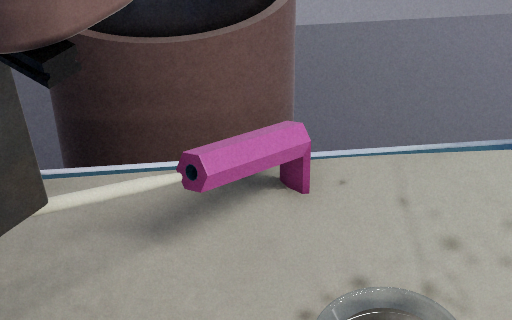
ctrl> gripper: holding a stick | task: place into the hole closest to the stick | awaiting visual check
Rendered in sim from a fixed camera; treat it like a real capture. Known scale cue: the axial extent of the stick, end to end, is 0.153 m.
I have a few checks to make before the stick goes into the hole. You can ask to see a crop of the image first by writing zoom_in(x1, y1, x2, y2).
zoom_in(100, 120, 200, 220)
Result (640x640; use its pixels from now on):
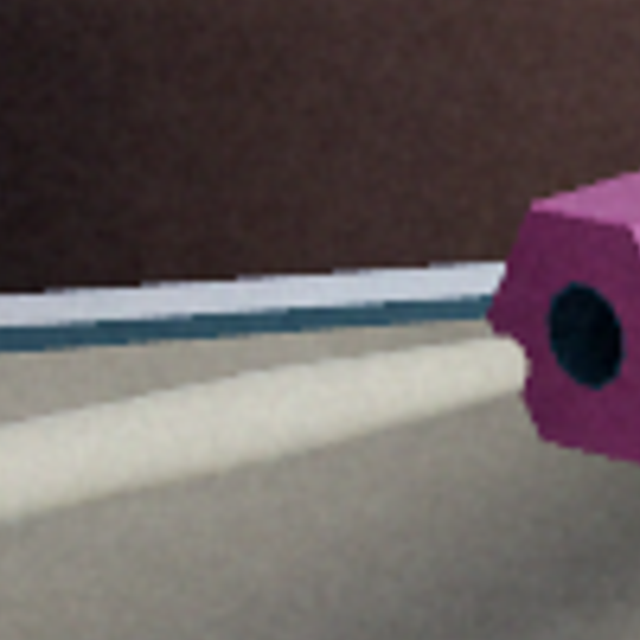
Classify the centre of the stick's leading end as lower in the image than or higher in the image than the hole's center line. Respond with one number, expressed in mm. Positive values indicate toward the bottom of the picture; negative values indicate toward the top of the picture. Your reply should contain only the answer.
0
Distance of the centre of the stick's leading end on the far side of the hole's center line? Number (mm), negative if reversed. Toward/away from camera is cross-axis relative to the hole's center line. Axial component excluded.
0
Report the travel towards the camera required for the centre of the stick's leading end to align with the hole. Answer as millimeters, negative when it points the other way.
0
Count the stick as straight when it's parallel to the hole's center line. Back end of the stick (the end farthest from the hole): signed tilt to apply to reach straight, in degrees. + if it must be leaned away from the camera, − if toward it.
2.4°
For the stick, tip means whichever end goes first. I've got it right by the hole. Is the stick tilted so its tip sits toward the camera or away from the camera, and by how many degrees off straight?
Tip away from the camera, 2.4°
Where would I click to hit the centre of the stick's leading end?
(510, 364)
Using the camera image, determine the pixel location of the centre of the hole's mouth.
(585, 336)
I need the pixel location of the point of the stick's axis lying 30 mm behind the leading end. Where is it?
(92, 455)
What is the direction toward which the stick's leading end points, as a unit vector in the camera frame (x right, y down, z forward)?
[0.63, -0.14, 0.76]
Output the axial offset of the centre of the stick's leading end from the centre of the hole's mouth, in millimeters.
6 mm
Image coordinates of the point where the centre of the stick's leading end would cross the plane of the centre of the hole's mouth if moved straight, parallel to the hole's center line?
(583, 341)
